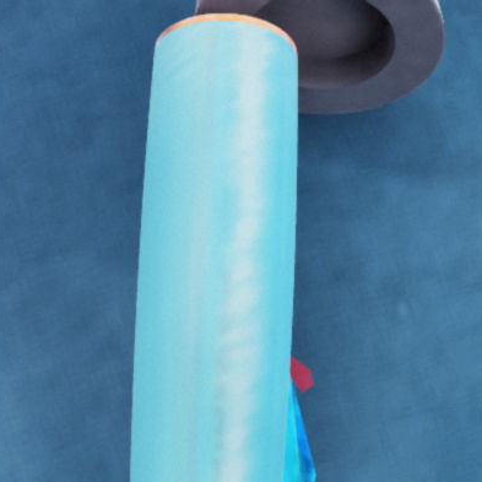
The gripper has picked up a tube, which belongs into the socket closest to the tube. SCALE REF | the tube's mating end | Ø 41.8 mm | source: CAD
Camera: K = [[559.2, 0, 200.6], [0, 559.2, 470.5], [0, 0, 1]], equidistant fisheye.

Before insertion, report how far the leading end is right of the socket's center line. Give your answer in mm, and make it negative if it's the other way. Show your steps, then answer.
Leading end at (226, 51), socket at (320, 43)
Gap along the axis ≈ 6.8 mm
Pushed straight in, it lands at (226, 36)
Its miss has a component of 93.5 px left
Scale that way ≈ 3.33 px/mm
Offset = 93.5 / 3.33 = 28.1 mm
So: -28.1
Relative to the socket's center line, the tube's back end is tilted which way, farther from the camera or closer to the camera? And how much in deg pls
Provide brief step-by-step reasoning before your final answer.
Leading end at (226, 51)
50 mm back along its center line: (219, 199)
If it were straight, that would be at (218, 184)
The difference has a component of 18.8 px farther from the camera
At about 1.87 px/mm, that's 18.8 / 1.87 = 10.1 mm
Its back end leans asin(10.1 / 50) = 12° that way, so its leading end points closer to the camera
So: Farther, 12°
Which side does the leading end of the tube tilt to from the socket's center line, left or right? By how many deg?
Right, 1°
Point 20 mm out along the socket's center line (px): (323, 88)
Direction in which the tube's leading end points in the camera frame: [0.05, -0.98, -0.17]
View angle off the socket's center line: 44°
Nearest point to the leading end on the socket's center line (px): (321, 58)
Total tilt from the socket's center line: 12°
